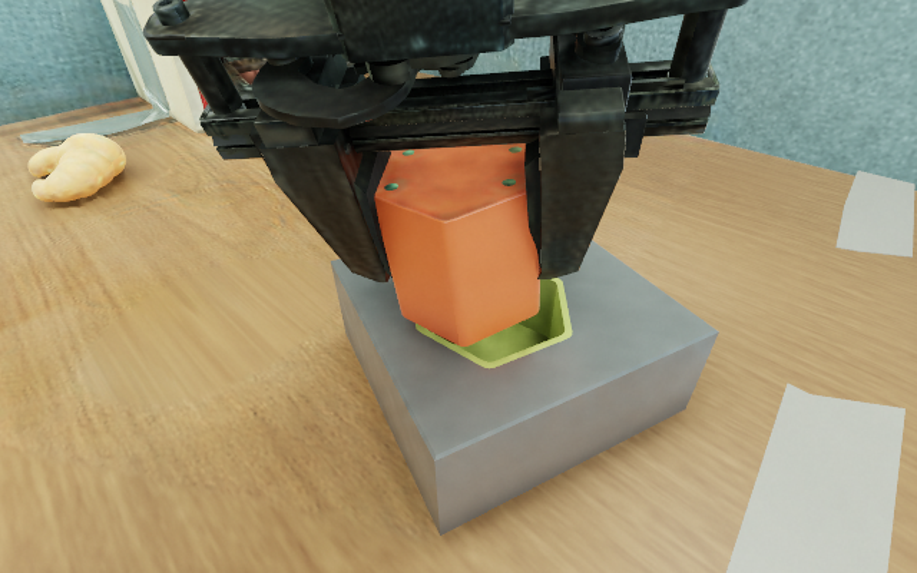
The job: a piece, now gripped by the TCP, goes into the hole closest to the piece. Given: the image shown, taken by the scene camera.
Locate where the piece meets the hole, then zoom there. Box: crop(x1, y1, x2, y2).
crop(330, 130, 630, 430)
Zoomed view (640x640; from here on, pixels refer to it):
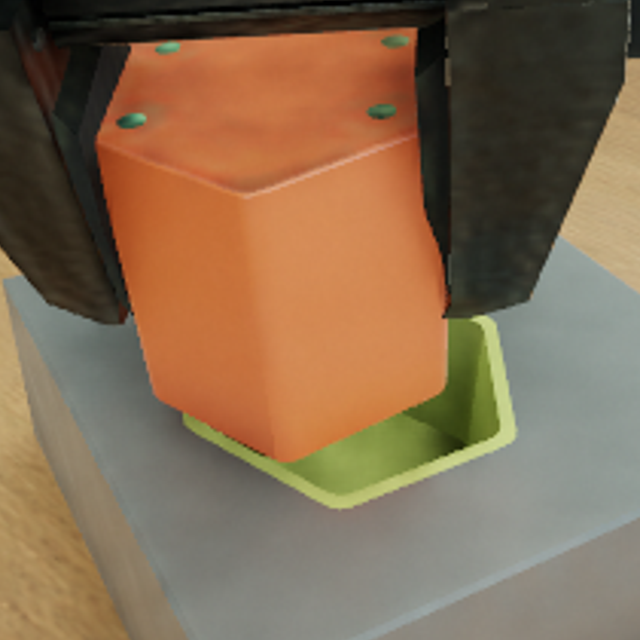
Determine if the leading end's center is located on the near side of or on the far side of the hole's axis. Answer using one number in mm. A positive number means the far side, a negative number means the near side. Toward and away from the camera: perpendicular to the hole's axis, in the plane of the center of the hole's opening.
1.8
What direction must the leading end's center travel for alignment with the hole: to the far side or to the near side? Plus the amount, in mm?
Near side, 1.8 mm
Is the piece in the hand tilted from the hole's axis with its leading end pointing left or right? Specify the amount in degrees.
Right, 5 deg
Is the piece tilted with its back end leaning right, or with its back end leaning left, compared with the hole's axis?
Left
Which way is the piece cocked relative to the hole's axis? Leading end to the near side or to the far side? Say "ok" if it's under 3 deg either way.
Far side
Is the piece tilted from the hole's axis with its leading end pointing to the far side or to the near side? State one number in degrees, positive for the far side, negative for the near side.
4
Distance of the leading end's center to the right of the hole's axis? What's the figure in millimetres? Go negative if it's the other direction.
-6.6
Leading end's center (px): (297, 339)
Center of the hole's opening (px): (344, 371)
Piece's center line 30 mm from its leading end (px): (275, 149)
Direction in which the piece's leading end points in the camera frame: [0.10, 0.74, 0.66]
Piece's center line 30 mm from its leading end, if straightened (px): (297, 139)
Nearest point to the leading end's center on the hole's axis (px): (345, 348)
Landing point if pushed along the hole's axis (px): (297, 362)
